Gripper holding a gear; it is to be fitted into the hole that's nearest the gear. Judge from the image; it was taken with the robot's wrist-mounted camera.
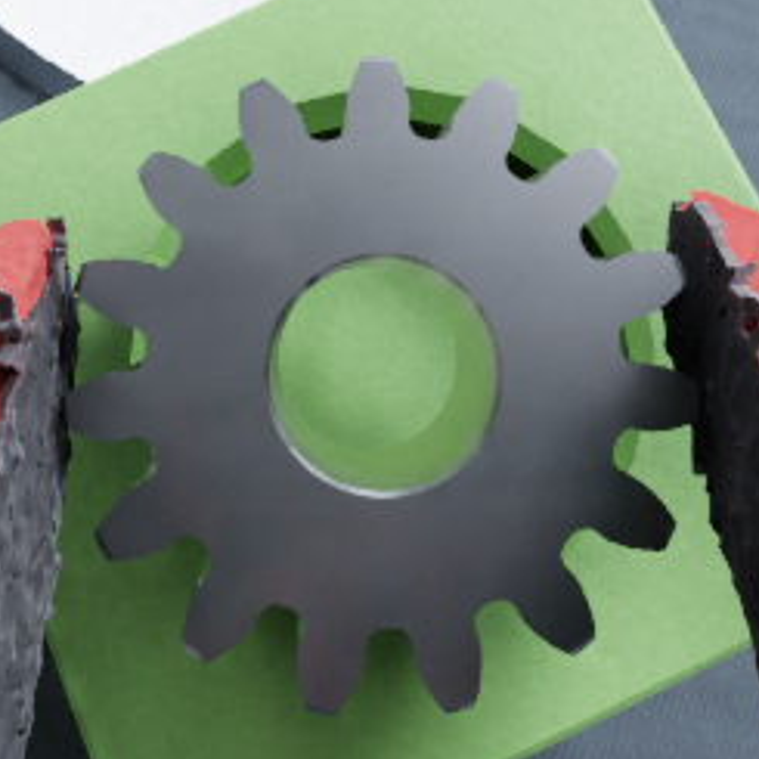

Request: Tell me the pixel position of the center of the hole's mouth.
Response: [389, 339]
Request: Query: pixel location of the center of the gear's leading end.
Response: [367, 357]
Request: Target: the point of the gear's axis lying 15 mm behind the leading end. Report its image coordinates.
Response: [376, 365]
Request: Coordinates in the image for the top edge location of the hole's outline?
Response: [386, 84]
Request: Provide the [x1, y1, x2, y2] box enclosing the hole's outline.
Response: [130, 87, 653, 617]
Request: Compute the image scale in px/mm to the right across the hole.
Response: 11.1
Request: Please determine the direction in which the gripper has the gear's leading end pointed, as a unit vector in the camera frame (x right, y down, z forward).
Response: [-0.02, 0.19, 0.98]
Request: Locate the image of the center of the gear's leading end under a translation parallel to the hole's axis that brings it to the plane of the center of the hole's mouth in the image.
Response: [371, 359]
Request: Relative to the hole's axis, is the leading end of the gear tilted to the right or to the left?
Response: Left
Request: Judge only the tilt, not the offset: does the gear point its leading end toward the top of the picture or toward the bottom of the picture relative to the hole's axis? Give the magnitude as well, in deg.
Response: Up, 4.0°
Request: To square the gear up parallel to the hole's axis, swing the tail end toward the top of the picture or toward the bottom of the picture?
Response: Up
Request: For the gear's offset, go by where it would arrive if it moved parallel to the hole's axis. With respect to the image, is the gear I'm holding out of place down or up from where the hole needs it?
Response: down
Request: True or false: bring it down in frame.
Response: False
